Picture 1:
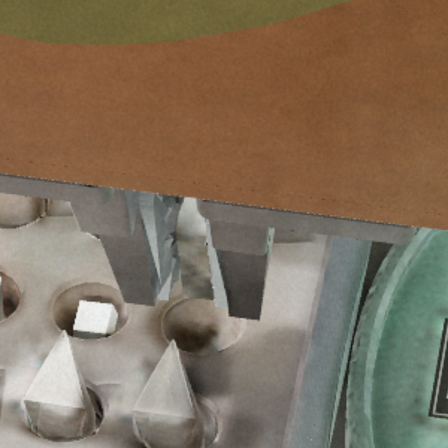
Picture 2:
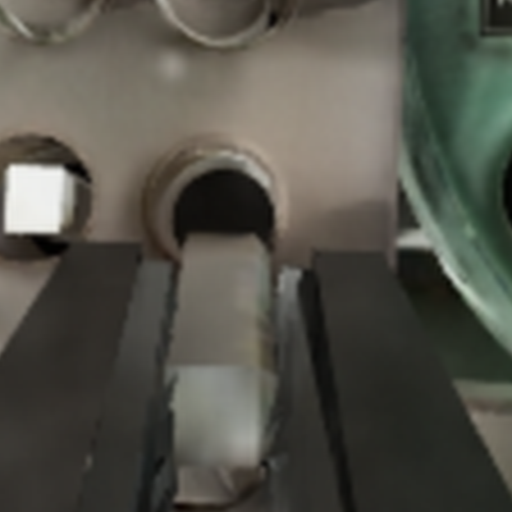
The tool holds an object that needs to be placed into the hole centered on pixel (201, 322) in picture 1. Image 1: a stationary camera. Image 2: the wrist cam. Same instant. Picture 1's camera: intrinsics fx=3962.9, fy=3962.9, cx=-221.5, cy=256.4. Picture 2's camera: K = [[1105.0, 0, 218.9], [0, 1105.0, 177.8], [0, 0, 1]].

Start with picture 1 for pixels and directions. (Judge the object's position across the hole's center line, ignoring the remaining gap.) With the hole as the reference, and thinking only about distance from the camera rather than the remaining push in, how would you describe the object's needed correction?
Further from the camera
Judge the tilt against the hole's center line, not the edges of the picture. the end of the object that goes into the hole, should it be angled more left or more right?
left
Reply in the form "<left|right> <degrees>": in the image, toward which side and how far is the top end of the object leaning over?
left 2
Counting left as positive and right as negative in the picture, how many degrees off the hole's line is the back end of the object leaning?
2°
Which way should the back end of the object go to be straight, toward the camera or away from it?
Away from the camera, by 20°.
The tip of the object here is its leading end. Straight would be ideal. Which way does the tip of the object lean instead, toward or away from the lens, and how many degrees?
Away from the lens, 20°
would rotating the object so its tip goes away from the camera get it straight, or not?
no
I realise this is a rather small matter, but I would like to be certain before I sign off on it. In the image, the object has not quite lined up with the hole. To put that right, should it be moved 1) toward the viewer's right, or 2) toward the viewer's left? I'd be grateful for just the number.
2
